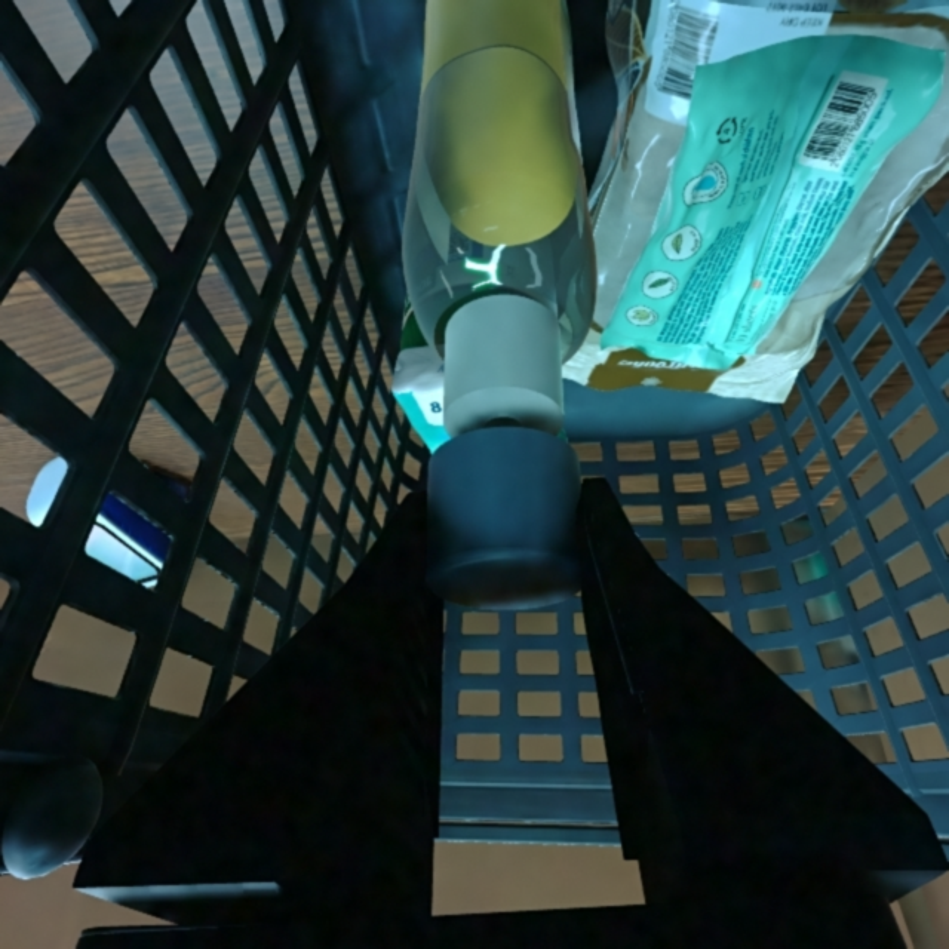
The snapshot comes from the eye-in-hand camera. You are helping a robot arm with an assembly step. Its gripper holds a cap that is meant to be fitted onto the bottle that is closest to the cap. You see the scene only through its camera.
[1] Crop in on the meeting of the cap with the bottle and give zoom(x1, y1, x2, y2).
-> zoom(370, 280, 700, 610)
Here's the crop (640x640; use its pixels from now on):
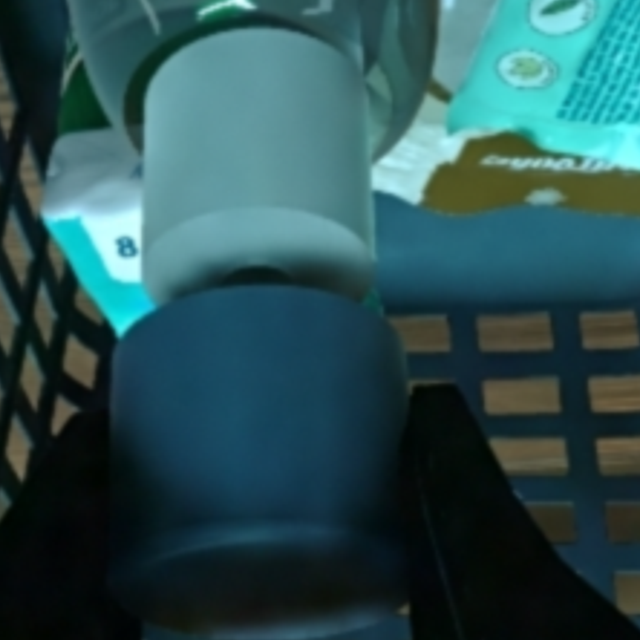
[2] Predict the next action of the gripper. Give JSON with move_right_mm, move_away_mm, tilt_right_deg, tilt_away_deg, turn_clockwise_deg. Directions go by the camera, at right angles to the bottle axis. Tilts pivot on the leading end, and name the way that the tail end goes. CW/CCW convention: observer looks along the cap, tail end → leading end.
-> {"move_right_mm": 0.0, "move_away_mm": -3.2, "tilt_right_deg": -1, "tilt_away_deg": 1, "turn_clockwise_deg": 0}
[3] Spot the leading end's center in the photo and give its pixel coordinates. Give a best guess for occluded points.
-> (258, 367)
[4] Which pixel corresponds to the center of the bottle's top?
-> (257, 285)
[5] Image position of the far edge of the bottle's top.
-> (258, 345)
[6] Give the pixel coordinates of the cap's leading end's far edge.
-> (258, 434)
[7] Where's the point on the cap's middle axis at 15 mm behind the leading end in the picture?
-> (261, 492)
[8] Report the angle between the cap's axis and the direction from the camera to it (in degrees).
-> 60 degrees
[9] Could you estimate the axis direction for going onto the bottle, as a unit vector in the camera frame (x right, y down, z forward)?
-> [0.02, -0.88, 0.48]
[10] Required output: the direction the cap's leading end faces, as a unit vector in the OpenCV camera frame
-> [0.00, -0.87, 0.50]
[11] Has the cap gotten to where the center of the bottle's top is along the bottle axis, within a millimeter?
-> no
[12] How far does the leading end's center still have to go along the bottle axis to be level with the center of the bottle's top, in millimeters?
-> 8.6 mm
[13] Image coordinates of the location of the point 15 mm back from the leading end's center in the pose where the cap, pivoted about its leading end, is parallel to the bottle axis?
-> (259, 494)
